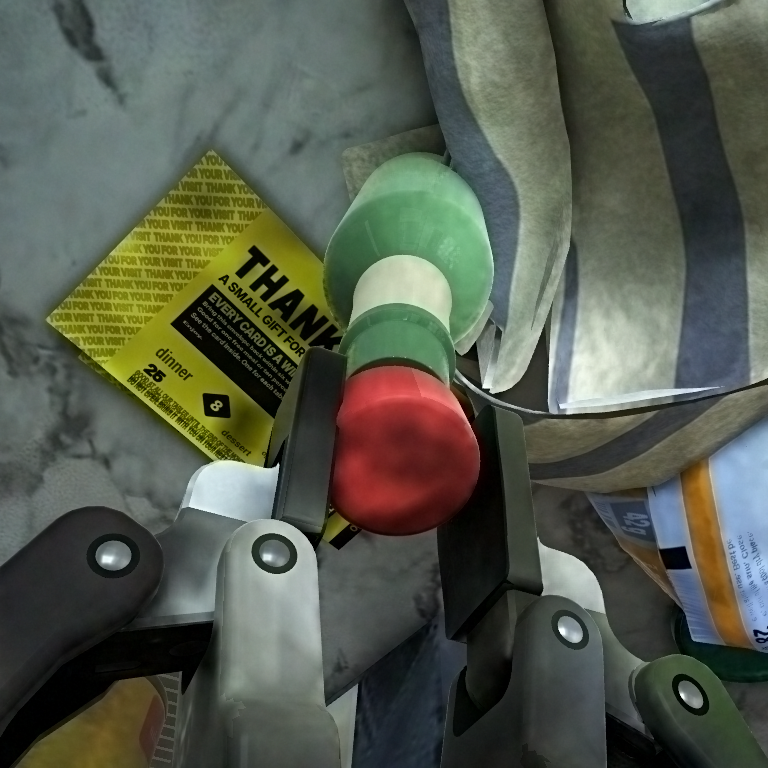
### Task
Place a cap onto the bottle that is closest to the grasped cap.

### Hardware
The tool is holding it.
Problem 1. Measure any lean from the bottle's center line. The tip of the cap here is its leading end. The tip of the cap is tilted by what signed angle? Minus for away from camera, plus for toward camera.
-5.1°
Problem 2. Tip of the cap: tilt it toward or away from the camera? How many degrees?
Toward, 5.1°
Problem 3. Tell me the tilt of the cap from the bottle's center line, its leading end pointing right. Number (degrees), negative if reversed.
-6.6
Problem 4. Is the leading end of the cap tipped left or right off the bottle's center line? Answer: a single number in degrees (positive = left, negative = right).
6.6
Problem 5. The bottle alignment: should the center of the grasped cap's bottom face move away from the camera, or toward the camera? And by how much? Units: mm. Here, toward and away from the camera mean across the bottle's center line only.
0 mm
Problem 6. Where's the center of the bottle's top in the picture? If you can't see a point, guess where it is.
(394,407)
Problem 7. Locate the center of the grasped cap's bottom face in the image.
(391,434)
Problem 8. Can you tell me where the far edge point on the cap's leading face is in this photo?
(390,501)
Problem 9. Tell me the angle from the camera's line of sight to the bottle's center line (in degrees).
28.6 degrees
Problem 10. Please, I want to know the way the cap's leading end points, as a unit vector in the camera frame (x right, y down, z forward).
[-0.09, -0.37, 0.92]
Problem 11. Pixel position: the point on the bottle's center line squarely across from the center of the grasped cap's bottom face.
(393,436)
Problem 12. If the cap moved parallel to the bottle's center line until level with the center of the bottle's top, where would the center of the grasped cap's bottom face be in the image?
(392,406)
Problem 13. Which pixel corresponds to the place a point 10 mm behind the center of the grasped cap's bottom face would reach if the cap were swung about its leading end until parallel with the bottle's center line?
(390,466)
